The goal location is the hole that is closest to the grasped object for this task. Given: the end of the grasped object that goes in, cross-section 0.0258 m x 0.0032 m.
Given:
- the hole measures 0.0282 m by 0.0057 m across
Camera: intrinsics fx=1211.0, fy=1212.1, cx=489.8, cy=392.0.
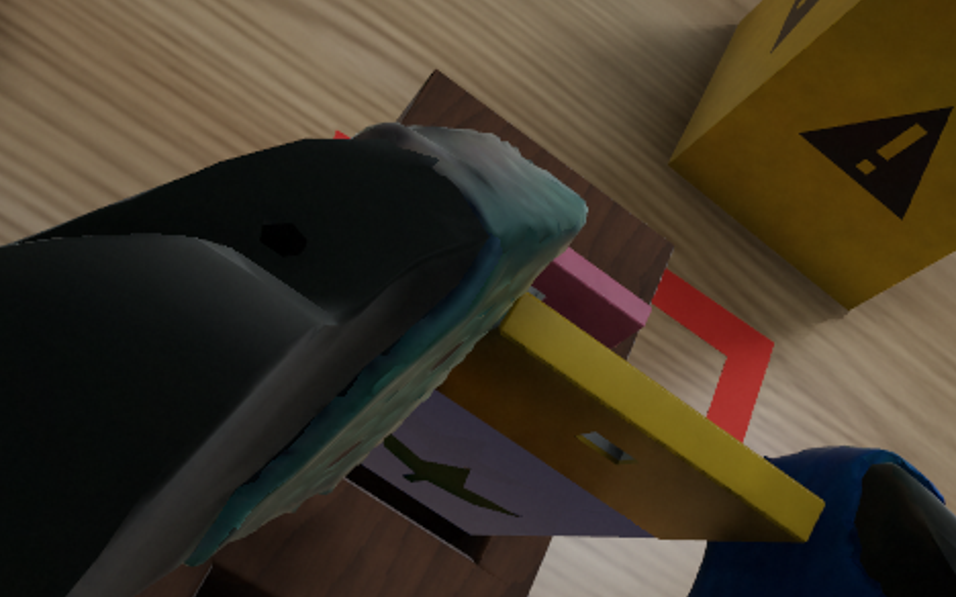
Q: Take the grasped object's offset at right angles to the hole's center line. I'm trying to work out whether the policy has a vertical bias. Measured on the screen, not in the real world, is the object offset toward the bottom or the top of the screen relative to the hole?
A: Top
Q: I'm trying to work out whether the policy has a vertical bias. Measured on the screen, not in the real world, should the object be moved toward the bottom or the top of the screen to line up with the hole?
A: Bottom
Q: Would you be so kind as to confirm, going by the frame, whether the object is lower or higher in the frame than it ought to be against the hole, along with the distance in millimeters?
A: Higher, 0.7 mm
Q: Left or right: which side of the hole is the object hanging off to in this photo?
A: left
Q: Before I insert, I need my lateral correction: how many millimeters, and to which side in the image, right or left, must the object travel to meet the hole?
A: 0.7 mm, right
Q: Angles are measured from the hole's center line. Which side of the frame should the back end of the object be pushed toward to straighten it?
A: Right
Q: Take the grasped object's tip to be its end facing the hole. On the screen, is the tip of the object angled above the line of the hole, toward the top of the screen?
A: Yes
